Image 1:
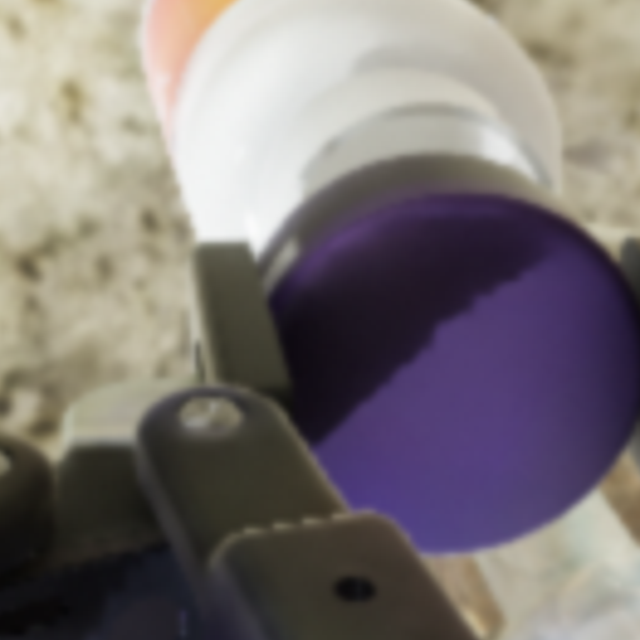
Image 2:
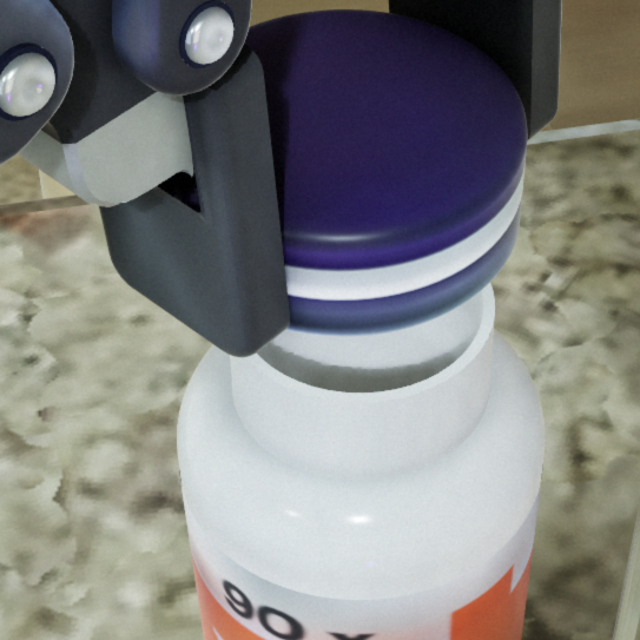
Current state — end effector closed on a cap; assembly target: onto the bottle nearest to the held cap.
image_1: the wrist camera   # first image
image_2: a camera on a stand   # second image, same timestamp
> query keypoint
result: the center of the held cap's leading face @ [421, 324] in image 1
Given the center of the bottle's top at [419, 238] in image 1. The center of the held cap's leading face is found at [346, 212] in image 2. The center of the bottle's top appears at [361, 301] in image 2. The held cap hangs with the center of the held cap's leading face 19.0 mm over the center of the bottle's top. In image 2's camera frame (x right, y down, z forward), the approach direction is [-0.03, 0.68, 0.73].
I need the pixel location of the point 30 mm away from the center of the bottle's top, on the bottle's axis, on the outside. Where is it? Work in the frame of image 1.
[493, 348]
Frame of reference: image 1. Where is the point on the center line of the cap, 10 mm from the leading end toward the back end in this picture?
[444, 366]
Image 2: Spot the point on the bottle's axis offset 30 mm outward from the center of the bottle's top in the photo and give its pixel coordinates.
[358, 110]
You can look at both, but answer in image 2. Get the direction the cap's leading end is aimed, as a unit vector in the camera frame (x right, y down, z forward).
[-0.02, 0.67, 0.74]
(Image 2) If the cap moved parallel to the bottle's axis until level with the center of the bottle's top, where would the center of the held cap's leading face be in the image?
[348, 328]
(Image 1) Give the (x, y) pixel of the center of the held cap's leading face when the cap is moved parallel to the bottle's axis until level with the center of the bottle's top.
[382, 257]
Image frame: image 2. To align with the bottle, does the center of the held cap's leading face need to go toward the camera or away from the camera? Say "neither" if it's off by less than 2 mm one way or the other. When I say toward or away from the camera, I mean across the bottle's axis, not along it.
away
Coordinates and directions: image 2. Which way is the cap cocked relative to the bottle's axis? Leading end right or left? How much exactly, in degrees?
right, 0.4°
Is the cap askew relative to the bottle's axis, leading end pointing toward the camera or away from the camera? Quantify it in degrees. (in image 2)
away, 1.1°
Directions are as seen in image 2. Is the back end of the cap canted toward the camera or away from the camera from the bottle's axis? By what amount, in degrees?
toward, 1.1°
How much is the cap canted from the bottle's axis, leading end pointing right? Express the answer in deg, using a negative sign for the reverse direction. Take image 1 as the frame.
+1.0
